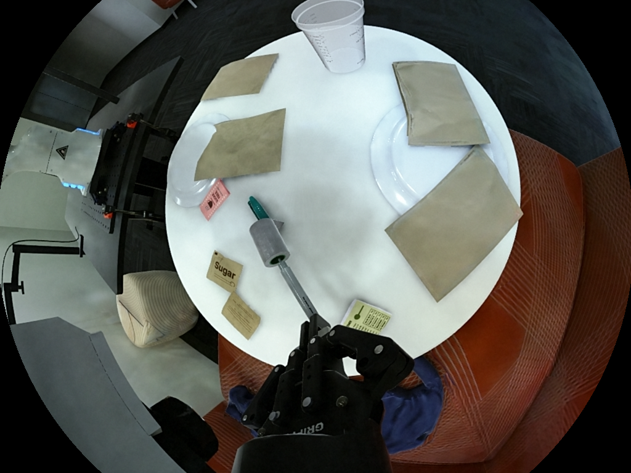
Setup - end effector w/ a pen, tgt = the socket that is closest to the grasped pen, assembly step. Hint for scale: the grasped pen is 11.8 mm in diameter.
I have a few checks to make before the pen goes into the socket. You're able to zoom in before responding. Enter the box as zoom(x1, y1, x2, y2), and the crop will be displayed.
zoom(230, 220, 330, 320)
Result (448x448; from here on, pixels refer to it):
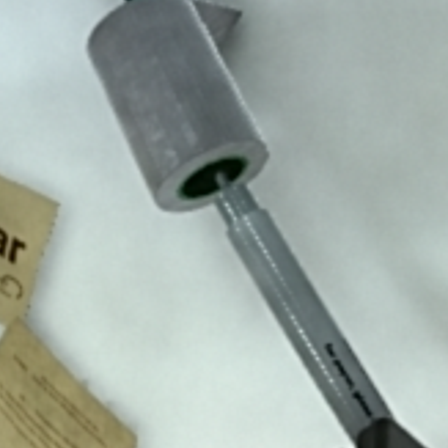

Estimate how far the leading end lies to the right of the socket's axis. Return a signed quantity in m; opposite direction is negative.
+0.0017

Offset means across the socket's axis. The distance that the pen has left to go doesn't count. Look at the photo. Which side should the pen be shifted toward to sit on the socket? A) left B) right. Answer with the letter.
A

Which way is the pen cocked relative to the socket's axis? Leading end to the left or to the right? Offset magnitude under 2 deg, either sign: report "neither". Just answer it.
left

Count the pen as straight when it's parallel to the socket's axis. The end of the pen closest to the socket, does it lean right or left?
It leans left.

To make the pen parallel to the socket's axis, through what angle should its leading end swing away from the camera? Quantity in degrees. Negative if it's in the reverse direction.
-1.4
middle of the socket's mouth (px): (213, 178)
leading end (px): (218, 172)
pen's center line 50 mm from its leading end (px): (322, 348)
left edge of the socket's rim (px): (182, 193)
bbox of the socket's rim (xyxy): [181, 158, 243, 197]
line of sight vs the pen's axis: 64.9 deg
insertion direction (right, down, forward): [-0.48, -0.78, 0.41]
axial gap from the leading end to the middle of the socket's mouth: 0.0009 m
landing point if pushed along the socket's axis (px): (216, 169)
